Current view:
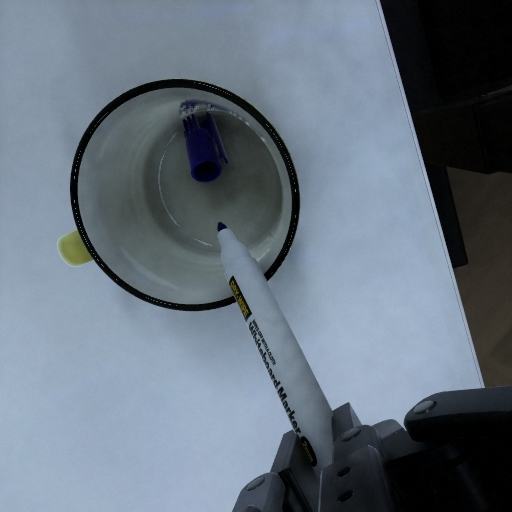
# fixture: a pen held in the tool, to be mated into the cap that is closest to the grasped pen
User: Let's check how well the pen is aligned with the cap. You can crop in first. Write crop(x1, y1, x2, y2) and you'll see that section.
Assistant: crop(130, 140, 270, 280)
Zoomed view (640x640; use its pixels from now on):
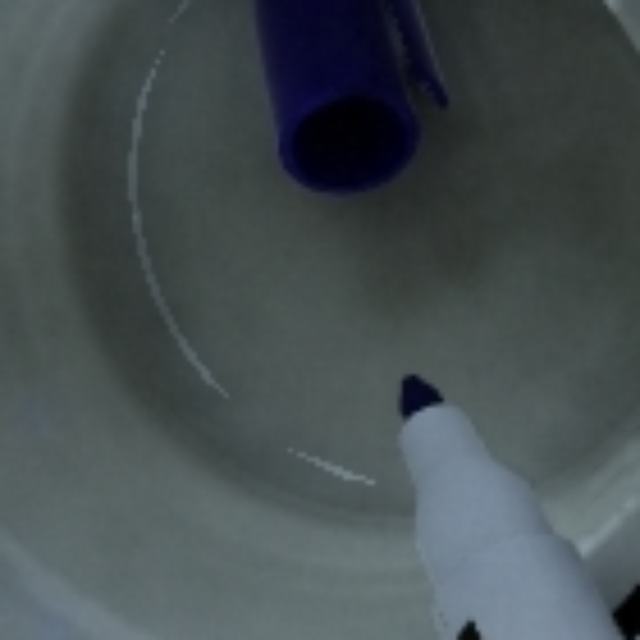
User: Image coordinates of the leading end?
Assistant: [408, 378]
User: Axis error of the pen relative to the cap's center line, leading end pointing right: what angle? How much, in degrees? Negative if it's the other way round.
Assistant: -8.5
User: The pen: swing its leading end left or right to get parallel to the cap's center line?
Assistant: right
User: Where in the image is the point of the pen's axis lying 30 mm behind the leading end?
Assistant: [513, 599]
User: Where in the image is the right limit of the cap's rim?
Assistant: [408, 130]
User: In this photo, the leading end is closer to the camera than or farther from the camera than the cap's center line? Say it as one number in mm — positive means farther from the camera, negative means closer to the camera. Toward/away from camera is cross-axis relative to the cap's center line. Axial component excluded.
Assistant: 1.9
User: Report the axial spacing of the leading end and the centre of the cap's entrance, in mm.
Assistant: 33.3 mm
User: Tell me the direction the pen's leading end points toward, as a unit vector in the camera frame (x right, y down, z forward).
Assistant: [-0.37, -0.73, 0.57]
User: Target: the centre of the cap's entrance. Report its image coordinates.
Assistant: [349, 143]
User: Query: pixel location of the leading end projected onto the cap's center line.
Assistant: [405, 366]
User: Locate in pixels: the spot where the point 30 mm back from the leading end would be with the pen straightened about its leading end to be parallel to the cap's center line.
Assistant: [468, 618]
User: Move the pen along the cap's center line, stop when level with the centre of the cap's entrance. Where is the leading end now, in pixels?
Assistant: [353, 156]
